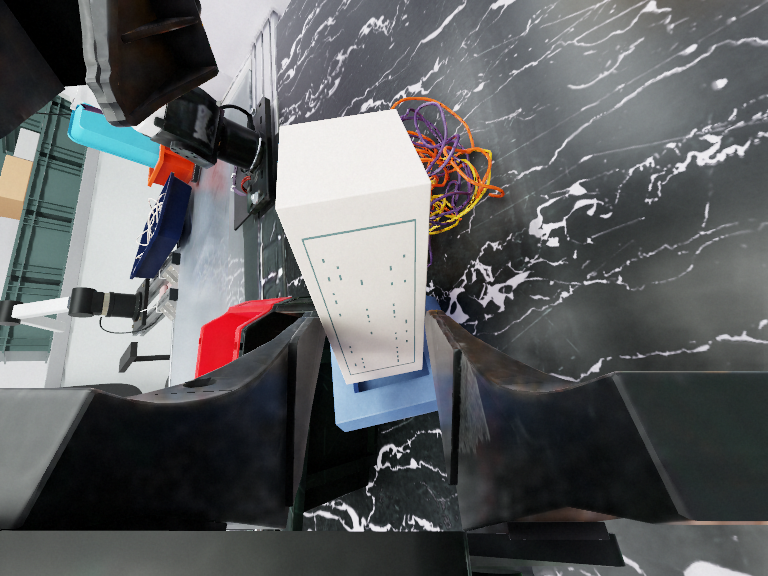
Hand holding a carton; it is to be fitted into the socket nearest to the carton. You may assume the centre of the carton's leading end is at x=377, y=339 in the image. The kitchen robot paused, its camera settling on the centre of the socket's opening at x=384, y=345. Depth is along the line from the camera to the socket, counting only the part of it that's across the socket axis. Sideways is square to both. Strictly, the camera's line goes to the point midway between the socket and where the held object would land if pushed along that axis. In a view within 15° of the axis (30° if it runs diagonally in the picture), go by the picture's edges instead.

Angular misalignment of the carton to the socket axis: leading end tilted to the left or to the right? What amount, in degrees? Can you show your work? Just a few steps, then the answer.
Leading end at x=377, y=339
50 mm back along its center line: x=368, y=288
If it were straight, that would be at x=354, y=291
The difference has a component of 14.4 px to the right
At about 2.02 px/mm, that's 14.4 / 2.02 = 7.1 mm
Its rear end leans asin(7.1 / 50) = 8° that way, so its leading end points to the left
So: 8° left
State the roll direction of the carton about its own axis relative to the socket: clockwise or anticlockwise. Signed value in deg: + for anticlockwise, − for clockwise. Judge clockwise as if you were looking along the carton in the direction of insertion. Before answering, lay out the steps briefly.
Across its leading end, its midline runs from x=341, y=346 to x=412, y=332
Matched to the socket, that would run from x=341, y=345 to x=412, y=333
So it's rolled about 1° anticlockwise
So: 1
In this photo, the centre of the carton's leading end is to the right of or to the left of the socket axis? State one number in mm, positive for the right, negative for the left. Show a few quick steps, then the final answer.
Leading end at x=377, y=339, socket at x=384, y=345
Gap along the axis ≈ 12.2 mm
Pushed straight in, it lands at x=381, y=348
Its miss has a component of 3.7 px to the left
Scale that way ≈ 1.56 px/mm
Offset = 3.7 / 1.56 = 2.4 mm
So: -2.4
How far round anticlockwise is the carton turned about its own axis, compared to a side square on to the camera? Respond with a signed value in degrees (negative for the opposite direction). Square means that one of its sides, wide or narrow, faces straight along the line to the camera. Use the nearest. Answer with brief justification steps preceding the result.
Across its leading end, its midline runs from x=341, y=346 to x=412, y=332
Square to the camera, that would run from x=341, y=345 to x=412, y=333
So it's rolled about 1° anticlockwise
So: 1
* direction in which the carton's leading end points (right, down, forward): [0.07, 0.63, 0.78]
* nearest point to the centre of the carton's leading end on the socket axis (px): x=380, y=336
